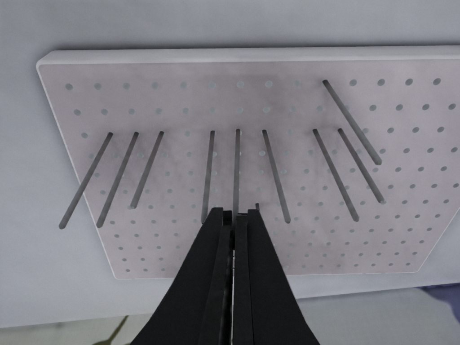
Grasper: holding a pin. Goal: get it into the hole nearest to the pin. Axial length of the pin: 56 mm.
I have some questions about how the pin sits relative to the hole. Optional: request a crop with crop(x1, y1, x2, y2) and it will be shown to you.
crop(200, 90, 300, 190)
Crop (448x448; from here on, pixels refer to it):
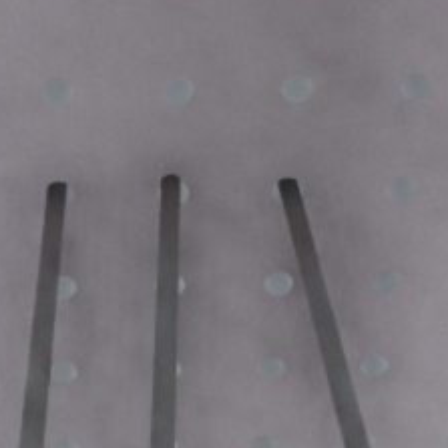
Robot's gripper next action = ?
Swing the pin's back end 3 degrees right, pivoting on its leading end. Shift the pin 1.6 mm to the far side. Then guide it straight in.
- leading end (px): [170, 178]
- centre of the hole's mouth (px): [173, 192]
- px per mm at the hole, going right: 11.5
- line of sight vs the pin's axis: 32 degrees
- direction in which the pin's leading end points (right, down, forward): [0.04, -0.63, 0.77]
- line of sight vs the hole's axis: 31 degrees
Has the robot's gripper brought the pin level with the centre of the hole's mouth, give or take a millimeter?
yes
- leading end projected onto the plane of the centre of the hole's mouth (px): [170, 176]
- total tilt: 4 degrees
